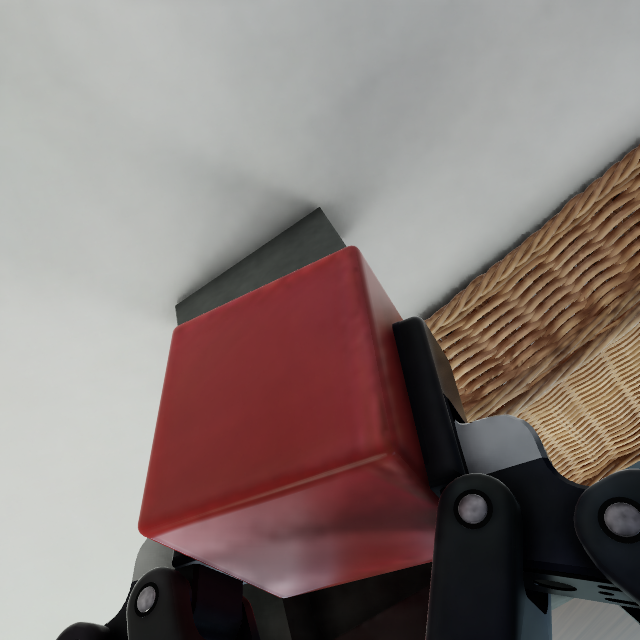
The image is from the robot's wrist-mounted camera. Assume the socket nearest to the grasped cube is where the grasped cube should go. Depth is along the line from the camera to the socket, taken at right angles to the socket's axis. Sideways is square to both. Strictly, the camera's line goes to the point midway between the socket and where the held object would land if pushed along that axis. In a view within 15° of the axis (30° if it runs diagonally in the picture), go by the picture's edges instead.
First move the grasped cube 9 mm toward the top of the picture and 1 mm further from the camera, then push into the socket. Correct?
Not yet. That move goes the wrong way. Twist the grasped cube 15° anticlockwise, as seen from its rear end. Shift the grasped cube 9 mm toward the bottom of the picture and 1 mm further from the camera. Then guide it straight in.

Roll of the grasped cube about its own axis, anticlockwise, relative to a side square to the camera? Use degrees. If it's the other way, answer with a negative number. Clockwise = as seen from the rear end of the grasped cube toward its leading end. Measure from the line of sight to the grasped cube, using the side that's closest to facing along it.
-35
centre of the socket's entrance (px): [351, 508]
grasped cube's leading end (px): [362, 473]
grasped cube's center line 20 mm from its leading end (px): [325, 439]
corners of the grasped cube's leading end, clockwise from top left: [278, 421], [432, 364], [485, 550], [281, 601]
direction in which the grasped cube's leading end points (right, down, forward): [0.47, 0.59, 0.65]
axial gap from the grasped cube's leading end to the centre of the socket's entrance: 7 mm
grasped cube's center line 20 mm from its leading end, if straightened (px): [325, 439]
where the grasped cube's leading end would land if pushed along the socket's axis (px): [373, 483]
